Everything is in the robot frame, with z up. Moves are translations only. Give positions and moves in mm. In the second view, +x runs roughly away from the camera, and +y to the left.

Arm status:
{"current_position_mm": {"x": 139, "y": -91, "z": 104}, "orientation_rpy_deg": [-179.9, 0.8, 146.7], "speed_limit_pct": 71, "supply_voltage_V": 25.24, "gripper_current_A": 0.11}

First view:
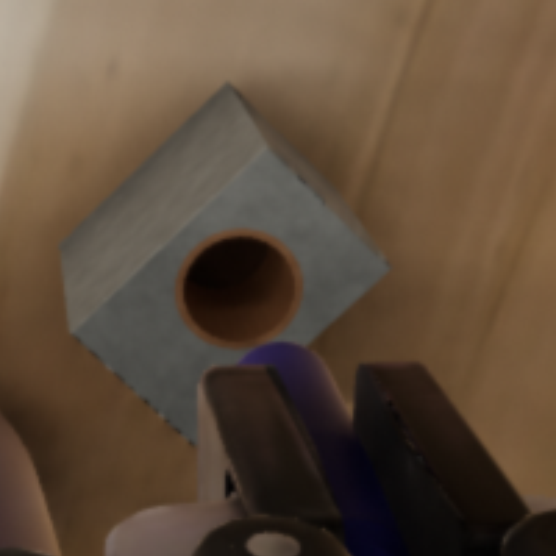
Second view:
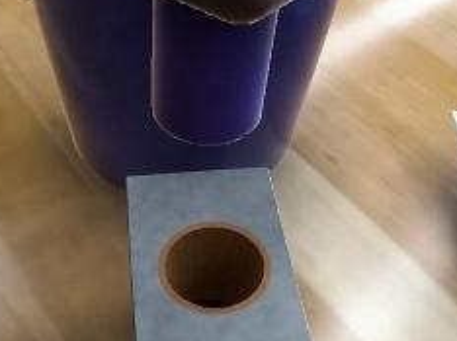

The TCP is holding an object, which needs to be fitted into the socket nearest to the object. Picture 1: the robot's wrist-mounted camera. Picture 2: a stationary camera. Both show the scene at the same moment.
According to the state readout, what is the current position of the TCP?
{"x": 139, "y": -91, "z": 104}
